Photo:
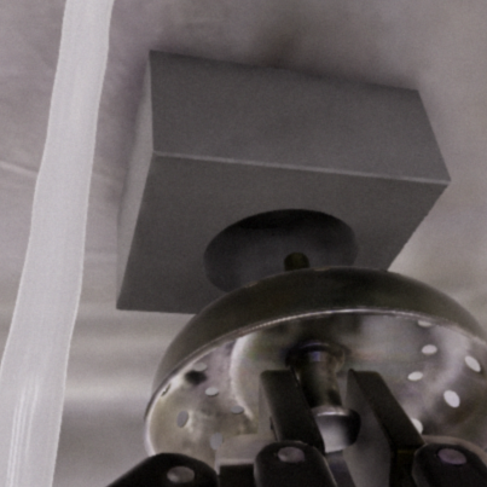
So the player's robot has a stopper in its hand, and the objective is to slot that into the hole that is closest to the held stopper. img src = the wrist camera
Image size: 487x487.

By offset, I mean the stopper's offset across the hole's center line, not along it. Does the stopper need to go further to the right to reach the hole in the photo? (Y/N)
N
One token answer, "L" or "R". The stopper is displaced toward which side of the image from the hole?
R
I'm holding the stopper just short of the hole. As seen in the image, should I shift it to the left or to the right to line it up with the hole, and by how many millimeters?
To the left, 4.0 mm
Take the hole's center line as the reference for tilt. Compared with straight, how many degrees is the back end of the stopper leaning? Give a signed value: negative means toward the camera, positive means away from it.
-10°
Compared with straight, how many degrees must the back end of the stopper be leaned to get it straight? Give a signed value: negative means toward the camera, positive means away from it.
+10°
